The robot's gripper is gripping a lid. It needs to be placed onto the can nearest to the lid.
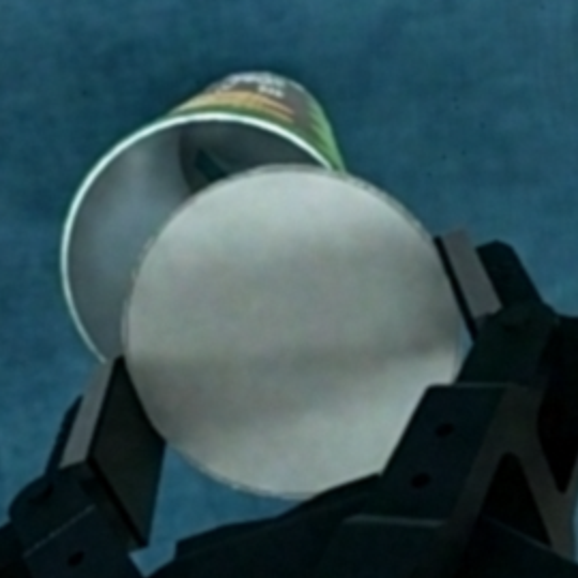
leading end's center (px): (292, 328)
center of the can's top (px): (216, 268)
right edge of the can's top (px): (372, 291)
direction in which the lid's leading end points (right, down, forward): [0.08, -0.14, 0.99]
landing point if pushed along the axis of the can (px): (292, 320)
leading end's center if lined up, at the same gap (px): (214, 275)

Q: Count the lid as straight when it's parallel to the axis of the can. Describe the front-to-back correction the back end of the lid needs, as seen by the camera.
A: Leaning away from the camera

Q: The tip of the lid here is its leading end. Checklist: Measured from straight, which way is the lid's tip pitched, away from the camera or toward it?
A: The tip is pitched 2° away from the camera.

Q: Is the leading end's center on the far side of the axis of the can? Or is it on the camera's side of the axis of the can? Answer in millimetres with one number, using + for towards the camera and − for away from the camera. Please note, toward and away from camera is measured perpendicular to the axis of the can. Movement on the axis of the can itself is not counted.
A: -9

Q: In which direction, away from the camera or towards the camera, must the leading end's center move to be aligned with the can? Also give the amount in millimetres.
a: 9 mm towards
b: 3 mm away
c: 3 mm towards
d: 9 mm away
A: a

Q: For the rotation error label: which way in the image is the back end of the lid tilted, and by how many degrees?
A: Left, 5°
